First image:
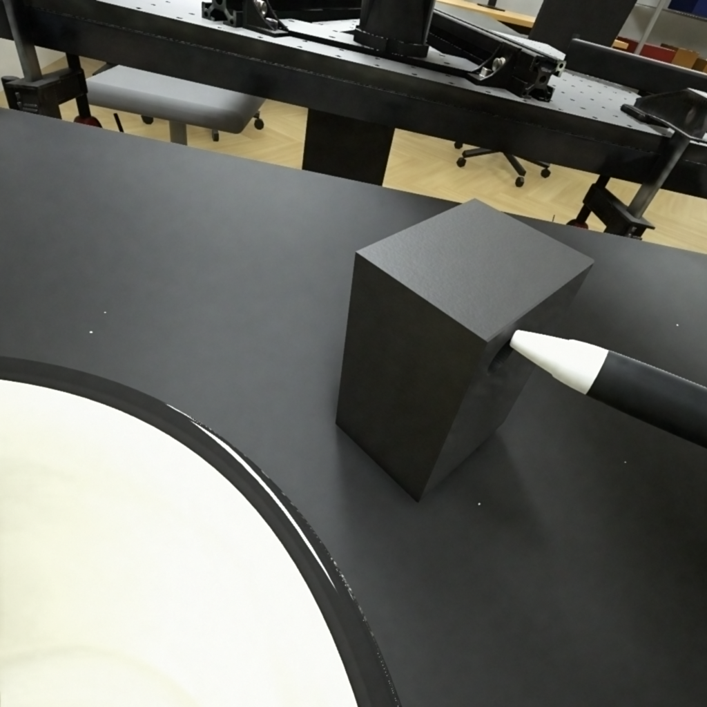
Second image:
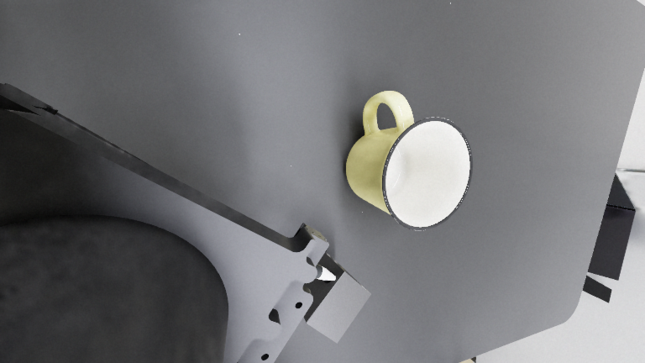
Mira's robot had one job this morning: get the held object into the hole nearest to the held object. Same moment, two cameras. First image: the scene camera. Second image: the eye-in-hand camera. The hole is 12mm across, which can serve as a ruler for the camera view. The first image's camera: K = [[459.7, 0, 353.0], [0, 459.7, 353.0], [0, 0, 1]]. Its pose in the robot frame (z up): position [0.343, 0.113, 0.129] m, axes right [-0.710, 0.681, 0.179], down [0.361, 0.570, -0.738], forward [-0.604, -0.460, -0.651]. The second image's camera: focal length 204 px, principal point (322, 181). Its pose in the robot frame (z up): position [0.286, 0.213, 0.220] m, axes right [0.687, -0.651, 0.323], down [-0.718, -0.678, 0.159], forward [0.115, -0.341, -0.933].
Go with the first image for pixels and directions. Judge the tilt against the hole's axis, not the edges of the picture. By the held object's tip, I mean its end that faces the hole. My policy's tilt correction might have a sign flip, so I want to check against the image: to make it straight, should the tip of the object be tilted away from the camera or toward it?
The tip should be tilted away from the camera.
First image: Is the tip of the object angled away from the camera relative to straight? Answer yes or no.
no
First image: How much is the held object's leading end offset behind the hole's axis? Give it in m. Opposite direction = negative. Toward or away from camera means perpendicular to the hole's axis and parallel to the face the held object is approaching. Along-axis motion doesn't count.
-0.0082
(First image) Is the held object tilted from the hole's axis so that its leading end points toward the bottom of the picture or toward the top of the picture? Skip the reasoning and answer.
down
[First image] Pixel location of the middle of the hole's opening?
(502, 355)
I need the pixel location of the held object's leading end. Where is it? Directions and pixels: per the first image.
(513, 337)
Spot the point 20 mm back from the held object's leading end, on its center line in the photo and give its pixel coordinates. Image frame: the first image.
(604, 376)
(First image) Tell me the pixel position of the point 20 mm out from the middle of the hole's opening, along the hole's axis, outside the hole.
(576, 406)
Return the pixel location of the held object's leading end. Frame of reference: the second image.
(334, 278)
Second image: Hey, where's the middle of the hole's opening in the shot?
(328, 276)
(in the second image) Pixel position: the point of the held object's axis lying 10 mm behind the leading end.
(325, 274)
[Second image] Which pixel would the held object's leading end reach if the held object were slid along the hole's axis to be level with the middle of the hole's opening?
(335, 279)
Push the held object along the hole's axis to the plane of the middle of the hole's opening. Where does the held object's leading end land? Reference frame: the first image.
(508, 334)
